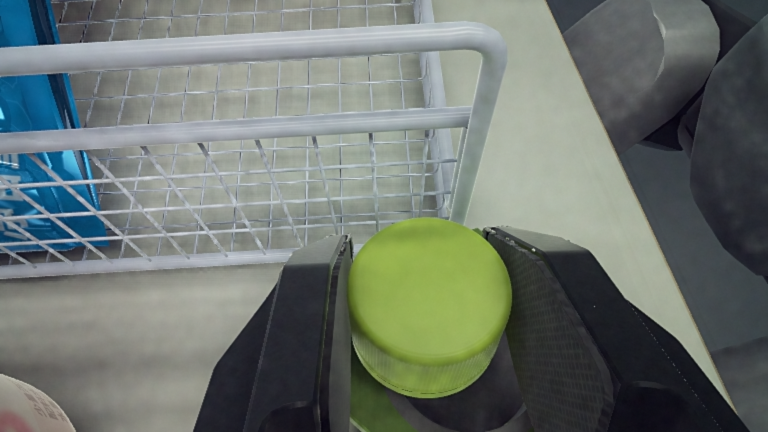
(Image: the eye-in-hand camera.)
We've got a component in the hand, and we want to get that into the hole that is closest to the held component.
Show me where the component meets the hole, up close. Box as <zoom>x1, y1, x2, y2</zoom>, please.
<zoom>170, 42, 560, 432</zoom>
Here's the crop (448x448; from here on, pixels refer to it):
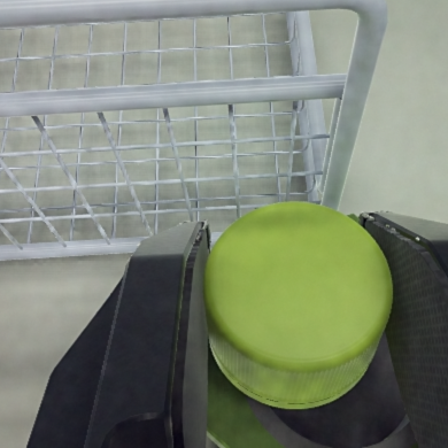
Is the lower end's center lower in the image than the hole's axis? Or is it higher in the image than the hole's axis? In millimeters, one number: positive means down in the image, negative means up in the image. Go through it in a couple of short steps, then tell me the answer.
Lower end at [291, 324], hole at [340, 353]
Gap along the axis ≈ 5.0 mm
Pushed straight in, it lands at [290, 331]
Its miss has a component of 22.2 px up in the image
Scale that way ≈ 5.51 px/mm
Offset = 22.2 / 5.51 = 4.0 mm
=> -4.0
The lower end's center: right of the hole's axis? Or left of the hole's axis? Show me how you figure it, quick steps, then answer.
Lower end at [291, 324], hole at [340, 353]
Gap along the axis ≈ 5.0 mm
Pushed straight in, it lands at [290, 331]
Its miss has a component of 49.2 px left
Scale that way ≈ 5.51 px/mm
Offset = 49.2 / 5.51 = 8.9 mm
=> left
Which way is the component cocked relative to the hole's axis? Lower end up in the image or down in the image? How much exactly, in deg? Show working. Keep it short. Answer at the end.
Lower end at [291, 324]
10 mm back along its center line: [294, 299]
If it were straight, that would be at [294, 307]
The difference has a component of 8.2 px up in the image
At about 6.02 px/mm, that's 8.2 / 6.02 = 1.4 mm
Its tail end leans asin(1.4 / 10) = 8° that way, so its lower end points down in the image
=> down, 8°
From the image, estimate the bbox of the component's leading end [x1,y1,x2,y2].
[208, 252, 375, 409]
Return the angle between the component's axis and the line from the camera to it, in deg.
24°
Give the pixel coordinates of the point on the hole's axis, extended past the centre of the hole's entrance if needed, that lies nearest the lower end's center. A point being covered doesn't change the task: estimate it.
[344, 347]
